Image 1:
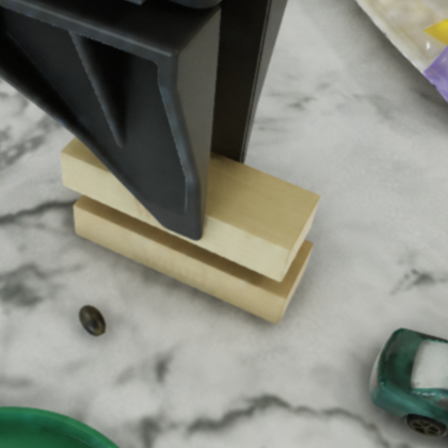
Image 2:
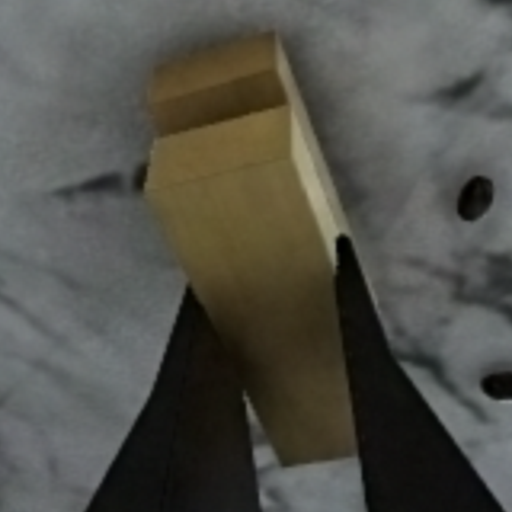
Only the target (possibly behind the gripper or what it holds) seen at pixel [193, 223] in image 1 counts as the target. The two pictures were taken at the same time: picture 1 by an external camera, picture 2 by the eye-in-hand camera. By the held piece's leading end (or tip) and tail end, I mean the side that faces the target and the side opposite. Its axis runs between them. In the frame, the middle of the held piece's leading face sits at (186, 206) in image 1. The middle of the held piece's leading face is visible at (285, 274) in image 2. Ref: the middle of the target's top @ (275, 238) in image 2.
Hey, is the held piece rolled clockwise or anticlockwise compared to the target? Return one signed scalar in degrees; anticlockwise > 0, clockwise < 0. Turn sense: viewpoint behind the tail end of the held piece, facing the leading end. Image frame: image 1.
-0.5

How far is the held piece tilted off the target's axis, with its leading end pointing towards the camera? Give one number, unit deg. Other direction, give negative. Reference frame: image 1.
1.2

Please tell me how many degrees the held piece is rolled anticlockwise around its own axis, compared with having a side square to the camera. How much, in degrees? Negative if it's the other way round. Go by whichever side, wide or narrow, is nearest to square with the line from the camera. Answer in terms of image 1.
-22.7

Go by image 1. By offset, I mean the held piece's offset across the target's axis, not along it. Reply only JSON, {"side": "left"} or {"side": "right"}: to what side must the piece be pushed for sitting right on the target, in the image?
{"side": "right"}

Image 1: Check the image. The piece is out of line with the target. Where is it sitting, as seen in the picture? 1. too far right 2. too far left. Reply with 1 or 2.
2
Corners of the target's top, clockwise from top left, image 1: (112, 156), (315, 242), (286, 301), (70, 205)
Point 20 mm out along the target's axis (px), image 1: (198, 181)
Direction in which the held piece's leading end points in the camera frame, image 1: [-0.11, 0.65, 0.75]
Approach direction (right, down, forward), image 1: [-0.10, 0.64, 0.76]
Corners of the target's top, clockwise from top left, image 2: (142, 104), (278, 64), (387, 351), (272, 375)
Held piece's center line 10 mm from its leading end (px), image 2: (286, 313)
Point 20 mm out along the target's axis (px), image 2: (276, 312)
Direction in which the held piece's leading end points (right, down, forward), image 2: [0.07, -0.54, 0.84]
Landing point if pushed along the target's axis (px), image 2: (285, 246)
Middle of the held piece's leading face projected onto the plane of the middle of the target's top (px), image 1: (184, 223)
